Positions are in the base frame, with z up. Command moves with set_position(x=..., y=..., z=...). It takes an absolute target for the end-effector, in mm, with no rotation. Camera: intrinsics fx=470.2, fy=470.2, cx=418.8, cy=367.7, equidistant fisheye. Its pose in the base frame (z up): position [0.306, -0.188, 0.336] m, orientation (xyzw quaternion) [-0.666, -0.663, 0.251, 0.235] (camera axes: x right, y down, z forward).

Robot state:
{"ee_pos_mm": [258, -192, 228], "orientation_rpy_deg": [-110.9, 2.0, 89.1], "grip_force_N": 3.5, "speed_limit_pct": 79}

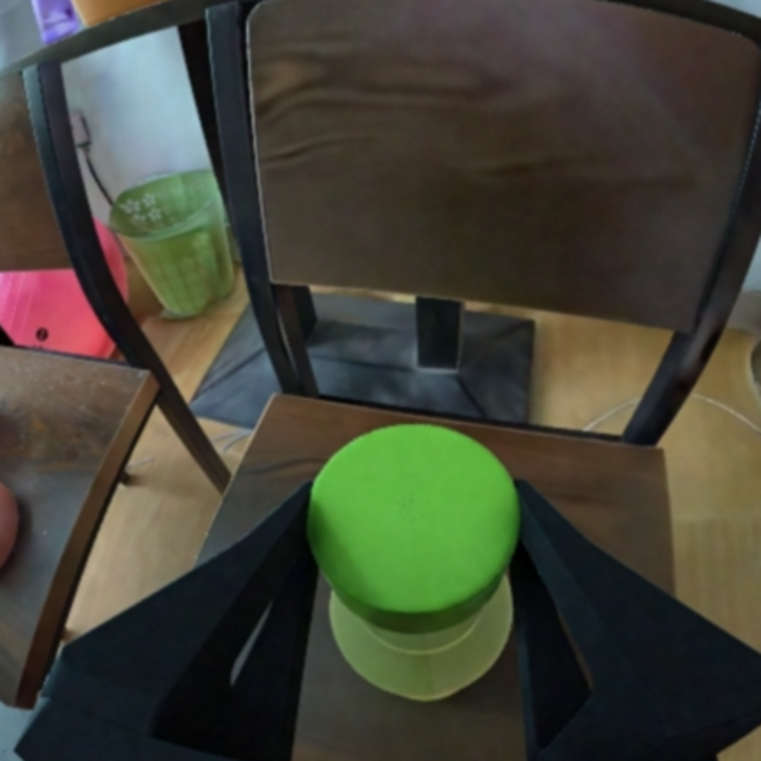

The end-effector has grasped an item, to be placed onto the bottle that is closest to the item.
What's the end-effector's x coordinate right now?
258 mm
